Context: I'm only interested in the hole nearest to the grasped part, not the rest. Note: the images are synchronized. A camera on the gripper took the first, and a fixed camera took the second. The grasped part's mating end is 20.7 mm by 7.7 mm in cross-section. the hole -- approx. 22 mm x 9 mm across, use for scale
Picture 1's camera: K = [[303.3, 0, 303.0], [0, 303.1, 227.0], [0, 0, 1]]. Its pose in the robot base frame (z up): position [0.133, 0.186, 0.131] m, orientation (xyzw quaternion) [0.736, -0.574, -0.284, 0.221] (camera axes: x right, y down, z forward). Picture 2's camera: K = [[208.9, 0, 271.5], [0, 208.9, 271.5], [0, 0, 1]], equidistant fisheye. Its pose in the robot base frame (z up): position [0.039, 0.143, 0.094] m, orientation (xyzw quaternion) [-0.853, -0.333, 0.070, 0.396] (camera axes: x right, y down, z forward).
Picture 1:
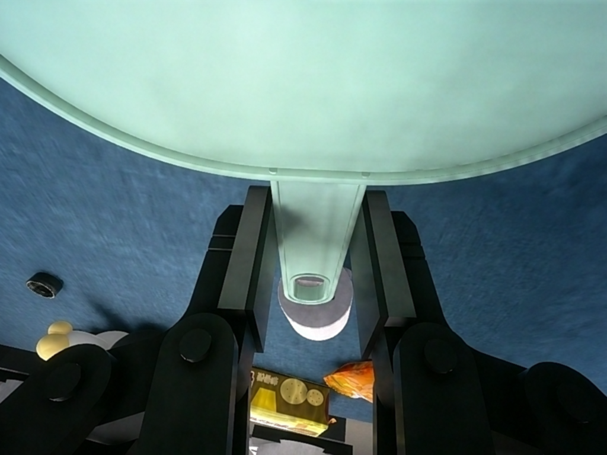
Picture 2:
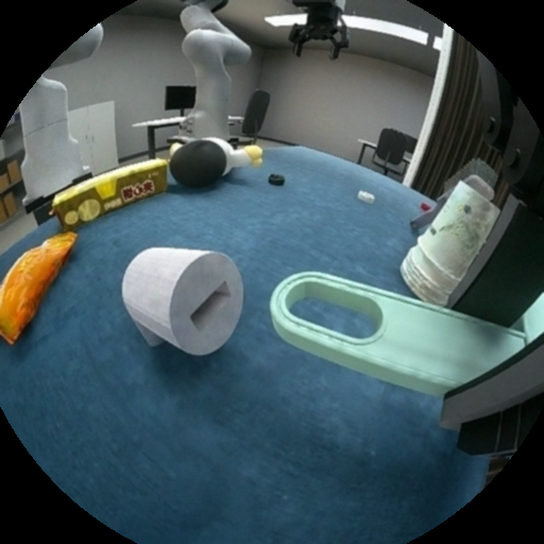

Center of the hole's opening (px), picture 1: [315, 289]
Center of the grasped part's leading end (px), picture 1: [308, 296]
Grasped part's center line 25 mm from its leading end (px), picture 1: [310, 271]
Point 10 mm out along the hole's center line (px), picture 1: [314, 283]
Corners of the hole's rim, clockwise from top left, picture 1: [296, 279], [335, 283], [334, 299], [294, 295]
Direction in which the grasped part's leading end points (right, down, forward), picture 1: [-0.02, 0.57, 0.82]
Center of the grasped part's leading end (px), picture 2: [276, 295]
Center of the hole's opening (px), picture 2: [212, 305]
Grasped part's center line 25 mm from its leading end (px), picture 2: [366, 327]
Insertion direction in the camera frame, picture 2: [-0.88, -0.12, 0.47]
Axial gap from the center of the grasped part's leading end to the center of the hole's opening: 0.030 m
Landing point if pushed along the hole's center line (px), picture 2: [200, 279]
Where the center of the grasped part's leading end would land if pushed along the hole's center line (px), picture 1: [312, 312]

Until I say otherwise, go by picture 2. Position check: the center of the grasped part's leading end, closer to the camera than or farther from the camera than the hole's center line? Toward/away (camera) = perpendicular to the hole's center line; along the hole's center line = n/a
Closer

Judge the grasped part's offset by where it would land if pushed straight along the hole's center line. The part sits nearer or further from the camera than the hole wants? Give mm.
Nearer, 10 mm.

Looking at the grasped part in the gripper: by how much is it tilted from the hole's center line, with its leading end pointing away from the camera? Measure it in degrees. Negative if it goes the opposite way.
-2

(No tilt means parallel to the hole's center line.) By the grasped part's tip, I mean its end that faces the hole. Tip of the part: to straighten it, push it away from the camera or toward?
Away

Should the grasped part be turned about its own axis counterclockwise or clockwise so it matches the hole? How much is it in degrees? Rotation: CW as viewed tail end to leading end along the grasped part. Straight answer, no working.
6° clockwise

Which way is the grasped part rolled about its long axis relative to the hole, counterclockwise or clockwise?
Counterclockwise

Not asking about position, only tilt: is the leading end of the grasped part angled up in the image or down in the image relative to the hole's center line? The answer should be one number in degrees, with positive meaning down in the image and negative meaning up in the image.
-9

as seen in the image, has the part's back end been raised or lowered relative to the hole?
it's been lowered.
